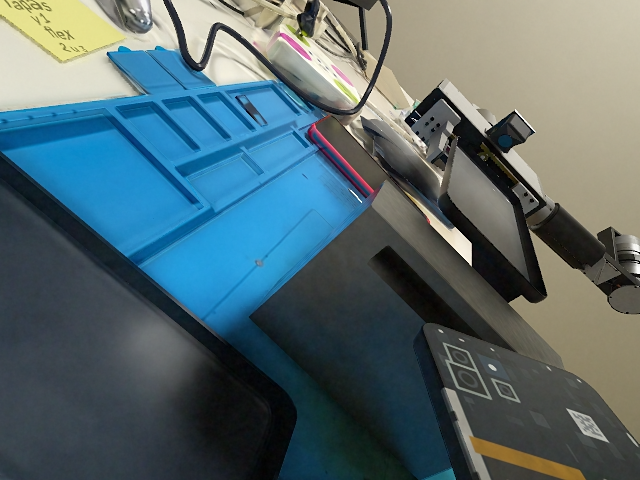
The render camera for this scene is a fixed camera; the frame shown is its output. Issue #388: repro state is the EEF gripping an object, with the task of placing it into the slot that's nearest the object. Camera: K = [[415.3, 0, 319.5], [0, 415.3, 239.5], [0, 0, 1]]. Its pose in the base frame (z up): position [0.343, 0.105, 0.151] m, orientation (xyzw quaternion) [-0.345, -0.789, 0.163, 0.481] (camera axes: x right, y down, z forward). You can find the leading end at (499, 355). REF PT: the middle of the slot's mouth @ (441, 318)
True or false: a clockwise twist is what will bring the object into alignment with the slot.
True

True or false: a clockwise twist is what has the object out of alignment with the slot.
False

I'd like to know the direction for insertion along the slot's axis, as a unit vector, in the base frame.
[-1.00, 0.00, 0.00]

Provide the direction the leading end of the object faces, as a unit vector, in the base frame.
[-0.95, -0.25, -0.19]

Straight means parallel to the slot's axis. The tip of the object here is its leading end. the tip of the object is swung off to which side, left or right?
left

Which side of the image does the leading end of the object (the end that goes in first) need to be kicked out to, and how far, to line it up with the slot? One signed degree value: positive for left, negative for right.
-18°

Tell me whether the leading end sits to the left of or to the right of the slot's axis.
right

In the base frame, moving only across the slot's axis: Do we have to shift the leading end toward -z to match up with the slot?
yes

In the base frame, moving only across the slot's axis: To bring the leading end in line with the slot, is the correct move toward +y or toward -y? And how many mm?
-y, 14.3 mm

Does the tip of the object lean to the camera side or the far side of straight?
It leans to the camera side, by 4°.
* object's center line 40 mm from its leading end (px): (556, 451)
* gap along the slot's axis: 20.6 mm
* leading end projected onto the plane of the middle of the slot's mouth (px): (495, 323)
